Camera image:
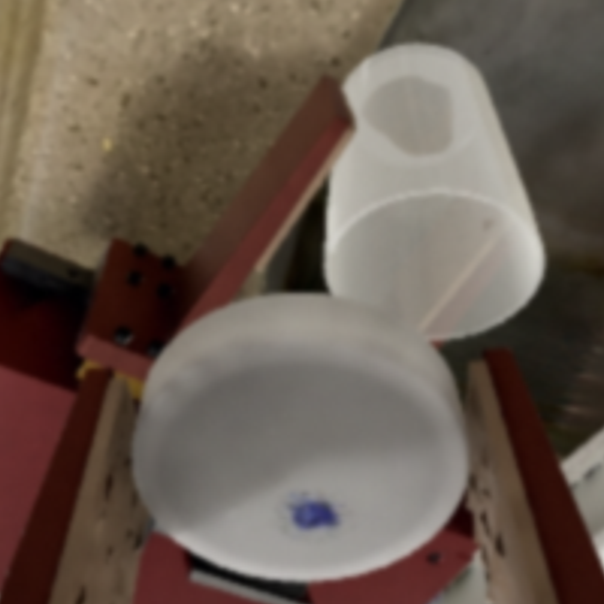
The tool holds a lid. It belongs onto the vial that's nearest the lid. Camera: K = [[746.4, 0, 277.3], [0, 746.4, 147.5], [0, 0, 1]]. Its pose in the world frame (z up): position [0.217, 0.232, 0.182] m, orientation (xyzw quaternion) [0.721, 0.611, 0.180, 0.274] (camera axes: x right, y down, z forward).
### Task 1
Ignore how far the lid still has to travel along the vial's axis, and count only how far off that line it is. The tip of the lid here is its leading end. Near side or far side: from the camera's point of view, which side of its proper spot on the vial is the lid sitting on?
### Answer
Near side

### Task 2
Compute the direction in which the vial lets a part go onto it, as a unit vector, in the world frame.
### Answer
[0.00, 0.00, -1.00]

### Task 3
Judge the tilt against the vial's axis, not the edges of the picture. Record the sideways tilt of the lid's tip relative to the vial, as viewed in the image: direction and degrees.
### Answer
Left, 4°

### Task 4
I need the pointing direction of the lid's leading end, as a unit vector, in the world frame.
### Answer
[0.20, -0.09, -0.97]

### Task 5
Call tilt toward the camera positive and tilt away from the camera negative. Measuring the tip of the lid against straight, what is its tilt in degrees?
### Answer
-12°

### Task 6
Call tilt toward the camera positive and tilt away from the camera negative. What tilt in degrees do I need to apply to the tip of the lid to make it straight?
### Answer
+12°

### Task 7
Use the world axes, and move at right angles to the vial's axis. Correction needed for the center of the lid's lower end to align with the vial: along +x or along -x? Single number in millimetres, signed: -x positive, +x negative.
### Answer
-14

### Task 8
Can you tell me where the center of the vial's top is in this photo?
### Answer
[433, 272]

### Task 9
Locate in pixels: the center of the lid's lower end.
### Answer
[299, 420]

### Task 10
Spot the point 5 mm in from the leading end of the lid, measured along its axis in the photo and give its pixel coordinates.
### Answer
[300, 448]

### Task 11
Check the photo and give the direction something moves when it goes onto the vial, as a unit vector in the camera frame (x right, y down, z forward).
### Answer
[0.07, -0.61, 0.79]

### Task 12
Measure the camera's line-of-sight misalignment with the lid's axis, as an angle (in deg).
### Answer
46

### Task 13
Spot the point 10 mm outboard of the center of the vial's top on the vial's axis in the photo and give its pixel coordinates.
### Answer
[438, 316]

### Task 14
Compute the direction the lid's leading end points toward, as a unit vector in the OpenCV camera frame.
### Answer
[0.02, -0.43, 0.90]

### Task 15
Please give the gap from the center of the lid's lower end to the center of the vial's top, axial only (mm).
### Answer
38

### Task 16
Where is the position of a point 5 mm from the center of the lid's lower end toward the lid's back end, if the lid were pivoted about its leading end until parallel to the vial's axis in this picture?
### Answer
[297, 454]

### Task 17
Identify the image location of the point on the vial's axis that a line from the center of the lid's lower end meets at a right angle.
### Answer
[456, 468]
